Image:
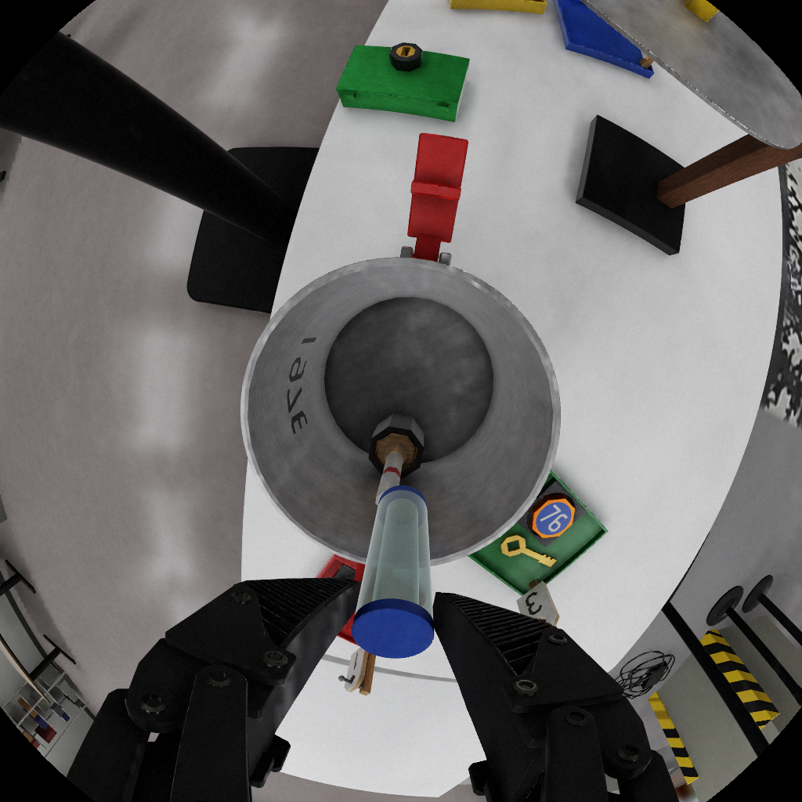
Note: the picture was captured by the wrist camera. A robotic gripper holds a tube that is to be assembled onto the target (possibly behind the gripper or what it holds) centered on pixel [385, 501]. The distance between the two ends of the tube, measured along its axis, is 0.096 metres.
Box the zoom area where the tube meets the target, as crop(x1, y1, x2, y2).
crop(370, 460, 470, 560)
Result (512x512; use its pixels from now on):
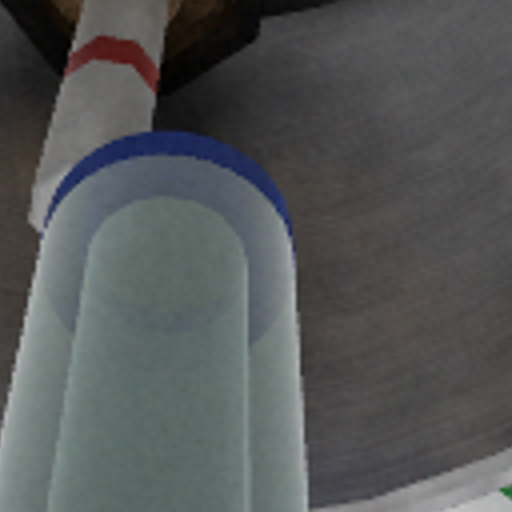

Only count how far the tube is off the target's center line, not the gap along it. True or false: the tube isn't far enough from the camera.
False

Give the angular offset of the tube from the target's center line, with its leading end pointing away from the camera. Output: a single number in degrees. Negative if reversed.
1

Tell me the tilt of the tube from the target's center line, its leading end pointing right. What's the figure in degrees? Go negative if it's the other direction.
-1
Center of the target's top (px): (83,213)
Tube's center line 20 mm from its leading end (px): (161,333)
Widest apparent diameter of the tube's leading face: 250 px
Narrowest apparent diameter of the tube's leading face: 215 px
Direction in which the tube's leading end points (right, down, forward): [0.04, -0.19, 0.98]
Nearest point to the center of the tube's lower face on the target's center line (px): (82,218)
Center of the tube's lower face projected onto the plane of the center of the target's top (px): (168,235)
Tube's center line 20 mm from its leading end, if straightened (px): (157,334)
